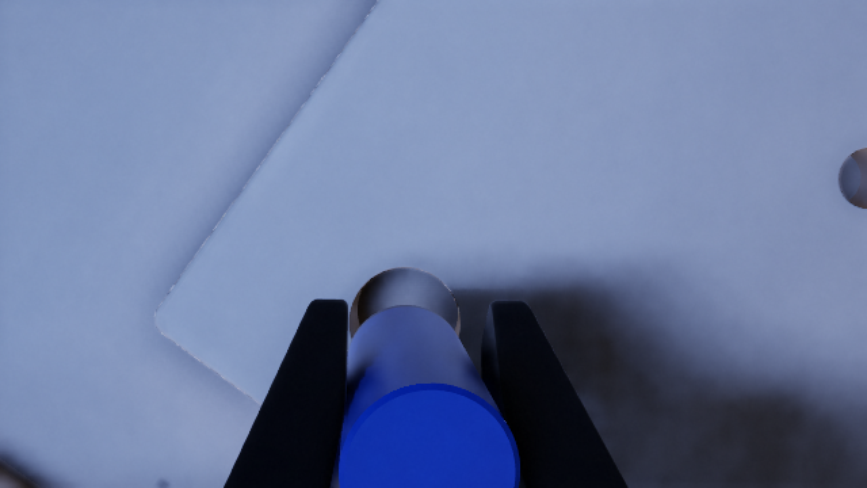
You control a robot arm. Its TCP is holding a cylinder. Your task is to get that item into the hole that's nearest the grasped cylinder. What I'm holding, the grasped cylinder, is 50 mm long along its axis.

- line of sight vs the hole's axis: 9 degrees
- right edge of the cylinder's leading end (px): (463, 361)
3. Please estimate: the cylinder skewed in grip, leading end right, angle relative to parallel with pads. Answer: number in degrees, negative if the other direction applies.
0
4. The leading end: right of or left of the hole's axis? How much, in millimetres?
right, 0.7 mm
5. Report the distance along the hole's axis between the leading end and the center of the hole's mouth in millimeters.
Unclear from nearly end-on: probably 7 to 23 mm. A side view would settle it.
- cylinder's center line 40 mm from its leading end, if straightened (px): (389, 439)
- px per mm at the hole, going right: 6.6
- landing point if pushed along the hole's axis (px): (409, 344)
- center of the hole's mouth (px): (404, 322)
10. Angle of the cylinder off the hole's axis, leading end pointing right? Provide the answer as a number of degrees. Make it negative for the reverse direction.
-5
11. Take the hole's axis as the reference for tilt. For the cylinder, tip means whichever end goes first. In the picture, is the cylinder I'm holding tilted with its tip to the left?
Yes
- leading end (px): (405, 362)
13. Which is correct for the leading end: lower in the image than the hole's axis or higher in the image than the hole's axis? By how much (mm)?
lower, 3.3 mm
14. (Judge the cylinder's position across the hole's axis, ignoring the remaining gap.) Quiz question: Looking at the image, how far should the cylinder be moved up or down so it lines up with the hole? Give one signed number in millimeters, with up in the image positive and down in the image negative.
+3.3 mm
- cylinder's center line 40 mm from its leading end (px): (422, 441)
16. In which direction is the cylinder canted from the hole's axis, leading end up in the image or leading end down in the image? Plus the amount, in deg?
0 degrees
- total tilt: 5 degrees
